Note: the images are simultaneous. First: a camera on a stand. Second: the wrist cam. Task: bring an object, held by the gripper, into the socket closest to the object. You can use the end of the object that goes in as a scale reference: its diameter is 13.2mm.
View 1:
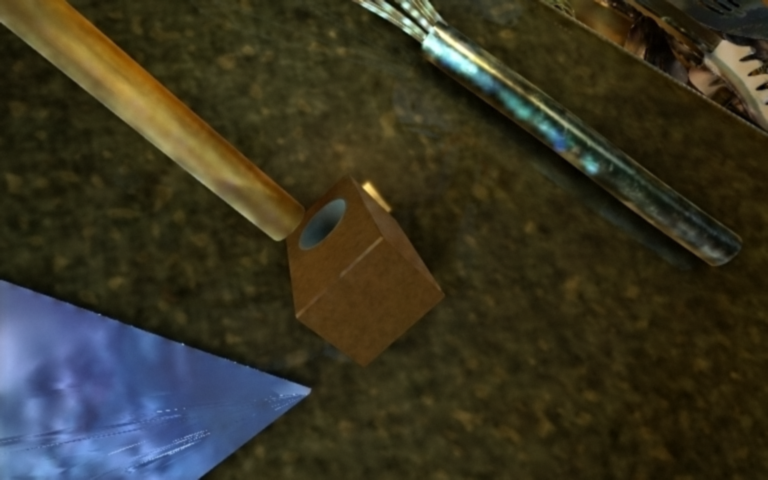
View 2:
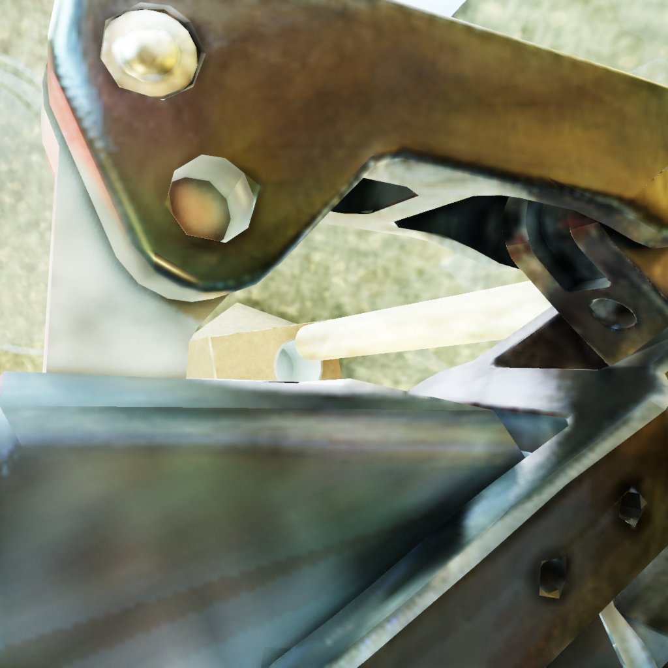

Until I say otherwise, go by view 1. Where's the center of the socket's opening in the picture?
[322, 223]
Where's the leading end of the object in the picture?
[292, 225]
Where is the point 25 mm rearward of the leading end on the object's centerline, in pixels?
[225, 170]
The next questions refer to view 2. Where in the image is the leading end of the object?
[309, 343]
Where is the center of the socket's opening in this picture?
[298, 365]
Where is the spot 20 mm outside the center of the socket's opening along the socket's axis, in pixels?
[329, 362]
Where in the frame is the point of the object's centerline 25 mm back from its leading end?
[347, 336]
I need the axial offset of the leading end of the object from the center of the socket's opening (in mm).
4.9 mm
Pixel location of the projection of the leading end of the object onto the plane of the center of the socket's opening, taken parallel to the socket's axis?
[302, 344]
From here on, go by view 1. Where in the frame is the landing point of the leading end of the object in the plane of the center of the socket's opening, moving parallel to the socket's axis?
[304, 235]
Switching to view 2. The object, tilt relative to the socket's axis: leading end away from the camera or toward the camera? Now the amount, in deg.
Away, 1 deg
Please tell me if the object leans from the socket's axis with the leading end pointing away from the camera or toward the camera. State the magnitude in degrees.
Away, 1 deg
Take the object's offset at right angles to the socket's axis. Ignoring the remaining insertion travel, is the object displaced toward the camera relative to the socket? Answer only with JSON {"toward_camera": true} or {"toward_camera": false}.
{"toward_camera": false}
